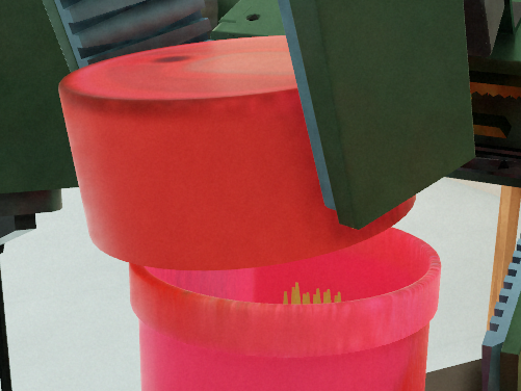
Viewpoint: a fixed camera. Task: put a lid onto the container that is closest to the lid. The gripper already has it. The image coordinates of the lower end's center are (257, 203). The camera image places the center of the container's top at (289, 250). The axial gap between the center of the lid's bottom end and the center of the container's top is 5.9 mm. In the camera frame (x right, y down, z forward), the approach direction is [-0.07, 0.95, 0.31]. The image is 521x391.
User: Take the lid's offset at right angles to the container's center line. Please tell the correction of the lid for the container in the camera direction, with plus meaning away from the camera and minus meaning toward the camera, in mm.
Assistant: -6.3 mm
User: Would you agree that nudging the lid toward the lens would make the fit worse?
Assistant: No
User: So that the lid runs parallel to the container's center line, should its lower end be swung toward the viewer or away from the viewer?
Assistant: Toward
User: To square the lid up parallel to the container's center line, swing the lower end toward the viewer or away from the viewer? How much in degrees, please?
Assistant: Toward, 5 degrees
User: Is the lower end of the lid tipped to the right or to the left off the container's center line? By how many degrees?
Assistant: Right, 8 degrees
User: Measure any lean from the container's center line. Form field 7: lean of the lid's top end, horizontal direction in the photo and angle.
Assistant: Left, 8°
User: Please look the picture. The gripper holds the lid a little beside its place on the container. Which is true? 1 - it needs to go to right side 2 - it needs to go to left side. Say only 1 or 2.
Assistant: 1
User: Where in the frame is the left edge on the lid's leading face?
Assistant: (92, 219)
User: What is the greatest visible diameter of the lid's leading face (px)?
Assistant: 329 px
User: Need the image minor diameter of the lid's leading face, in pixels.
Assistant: 108 px
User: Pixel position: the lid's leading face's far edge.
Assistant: (258, 158)
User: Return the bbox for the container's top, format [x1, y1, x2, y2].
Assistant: [129, 210, 440, 308]
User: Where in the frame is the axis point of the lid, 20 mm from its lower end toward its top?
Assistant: (239, 78)
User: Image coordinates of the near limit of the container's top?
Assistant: (292, 308)
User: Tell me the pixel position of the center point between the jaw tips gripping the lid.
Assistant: (266, 147)
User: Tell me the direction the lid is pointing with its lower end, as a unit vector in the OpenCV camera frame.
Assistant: [0.05, 0.91, 0.41]
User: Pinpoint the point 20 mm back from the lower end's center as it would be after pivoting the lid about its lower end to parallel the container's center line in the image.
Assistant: (258, 76)
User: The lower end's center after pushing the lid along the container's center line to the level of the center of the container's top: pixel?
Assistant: (256, 238)
